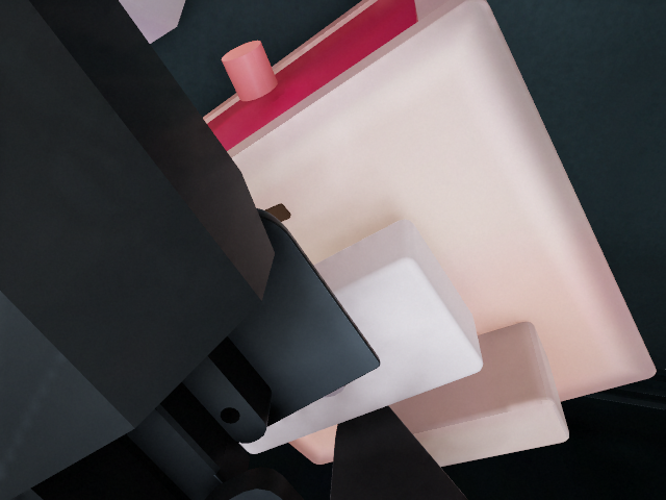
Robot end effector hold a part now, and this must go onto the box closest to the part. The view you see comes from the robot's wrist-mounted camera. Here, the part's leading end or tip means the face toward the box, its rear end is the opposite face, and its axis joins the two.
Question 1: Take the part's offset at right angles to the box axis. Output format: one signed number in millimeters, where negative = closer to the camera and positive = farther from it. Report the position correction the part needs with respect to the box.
17.1
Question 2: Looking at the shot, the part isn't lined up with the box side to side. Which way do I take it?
Right
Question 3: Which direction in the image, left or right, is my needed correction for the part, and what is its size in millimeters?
Right, 13.1 mm
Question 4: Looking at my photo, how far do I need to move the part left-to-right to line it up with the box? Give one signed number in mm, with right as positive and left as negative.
+13.1 mm
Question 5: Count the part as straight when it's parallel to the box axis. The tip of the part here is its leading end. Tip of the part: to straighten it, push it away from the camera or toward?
Toward
